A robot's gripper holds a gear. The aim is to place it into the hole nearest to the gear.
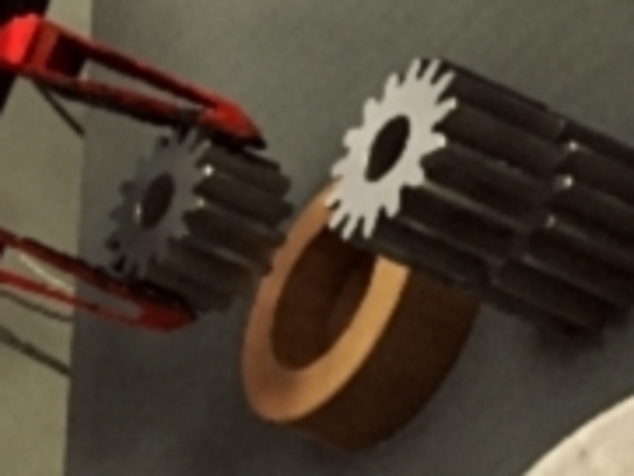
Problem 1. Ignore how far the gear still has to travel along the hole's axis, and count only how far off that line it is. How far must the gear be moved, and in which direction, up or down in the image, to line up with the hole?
3.3 mm down
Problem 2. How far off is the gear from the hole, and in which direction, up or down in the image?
3.3 mm up
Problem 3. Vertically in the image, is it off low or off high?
High
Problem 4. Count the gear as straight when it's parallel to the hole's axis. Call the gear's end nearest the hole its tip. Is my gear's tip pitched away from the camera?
Yes.
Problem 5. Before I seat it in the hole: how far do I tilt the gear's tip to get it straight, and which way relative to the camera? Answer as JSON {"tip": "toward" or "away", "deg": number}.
{"tip": "toward", "deg": 9}
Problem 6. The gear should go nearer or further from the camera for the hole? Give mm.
Nearer, 3.4 mm.
